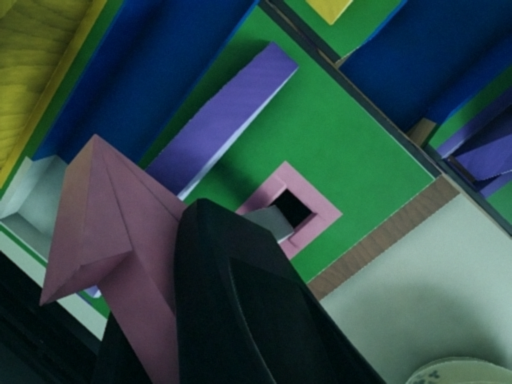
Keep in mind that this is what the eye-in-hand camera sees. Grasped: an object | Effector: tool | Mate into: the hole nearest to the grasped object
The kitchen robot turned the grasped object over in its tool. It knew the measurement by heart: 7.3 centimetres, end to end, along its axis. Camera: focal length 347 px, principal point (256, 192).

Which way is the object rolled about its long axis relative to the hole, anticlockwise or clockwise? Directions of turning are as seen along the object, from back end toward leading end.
Clockwise

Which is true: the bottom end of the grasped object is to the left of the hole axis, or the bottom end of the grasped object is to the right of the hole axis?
Left

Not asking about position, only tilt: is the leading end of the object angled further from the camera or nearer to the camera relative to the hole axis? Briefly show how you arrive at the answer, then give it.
Leading end at (277, 225)
50 mm back along its center line: (184, 266)
If it were straight, that would be at (238, 340)
The difference has a component of 41.0 px nearer to the camera
At about 4.45 px/mm, that's 41.0 / 4.45 = 9.2 mm
Its back end leans asin(9.2 / 50) = 11° that way, so its leading end points further from the camera
So: Further

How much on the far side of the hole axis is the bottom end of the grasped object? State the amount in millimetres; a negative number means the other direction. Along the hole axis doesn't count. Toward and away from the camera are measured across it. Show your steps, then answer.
Leading end at (277, 225), hole at (287, 213)
Gap along the axis ≈ 1.7 mm
Pushed straight in, it lands at (277, 223)
Its miss has a component of 12.7 px further from the camera
Scale that way ≈ 2.89 px/mm
Offset = 12.7 / 2.89 = 4.4 mm
So: 4.4

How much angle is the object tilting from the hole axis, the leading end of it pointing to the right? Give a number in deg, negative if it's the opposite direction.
15

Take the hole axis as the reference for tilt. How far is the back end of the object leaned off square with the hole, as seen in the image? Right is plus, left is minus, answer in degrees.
-15°
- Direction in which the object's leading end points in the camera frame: [0.39, -0.06, 0.92]
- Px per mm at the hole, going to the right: 3.2
